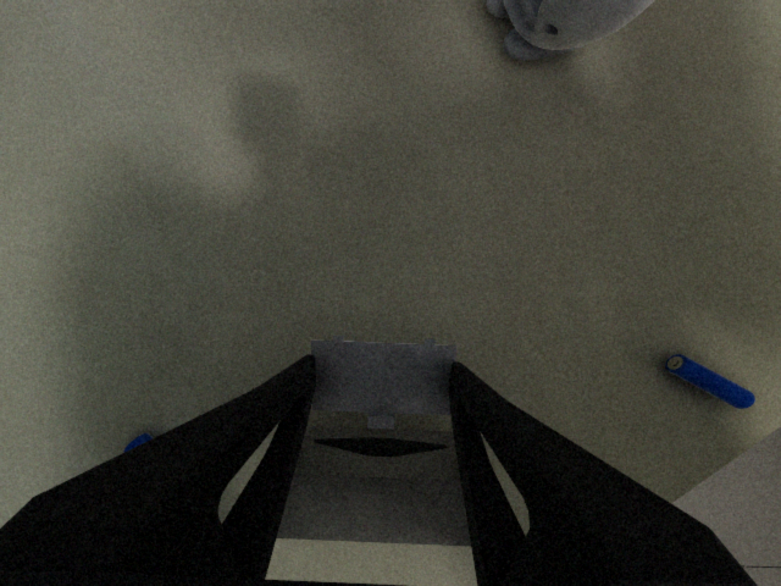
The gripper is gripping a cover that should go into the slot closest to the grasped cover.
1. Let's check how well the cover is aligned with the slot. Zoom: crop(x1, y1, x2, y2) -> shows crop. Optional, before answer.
crop(280, 220, 550, 490)
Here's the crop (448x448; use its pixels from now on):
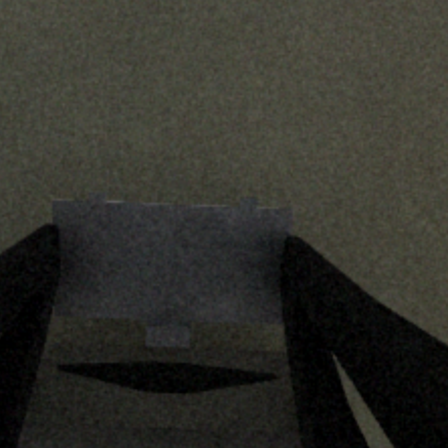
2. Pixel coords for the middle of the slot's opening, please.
[167, 377]
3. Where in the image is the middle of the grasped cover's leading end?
[167, 340]
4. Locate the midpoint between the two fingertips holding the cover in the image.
[171, 249]
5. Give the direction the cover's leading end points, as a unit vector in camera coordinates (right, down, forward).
[-0.04, 0.98, 0.20]
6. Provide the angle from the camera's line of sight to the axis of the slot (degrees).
45
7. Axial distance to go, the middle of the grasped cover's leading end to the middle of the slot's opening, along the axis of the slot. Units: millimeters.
21.3 mm
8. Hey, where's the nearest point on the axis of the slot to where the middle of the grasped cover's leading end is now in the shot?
[170, 314]
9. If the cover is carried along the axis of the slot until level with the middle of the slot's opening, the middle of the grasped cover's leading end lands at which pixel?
[164, 407]
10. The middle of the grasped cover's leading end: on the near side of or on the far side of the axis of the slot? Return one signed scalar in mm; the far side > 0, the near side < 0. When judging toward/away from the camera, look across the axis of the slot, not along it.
-10.1
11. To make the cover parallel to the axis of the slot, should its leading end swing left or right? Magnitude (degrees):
0 deg
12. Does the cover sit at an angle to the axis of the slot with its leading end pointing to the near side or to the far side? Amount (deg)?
4 deg to the near side
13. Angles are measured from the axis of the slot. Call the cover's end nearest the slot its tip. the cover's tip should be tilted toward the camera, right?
no
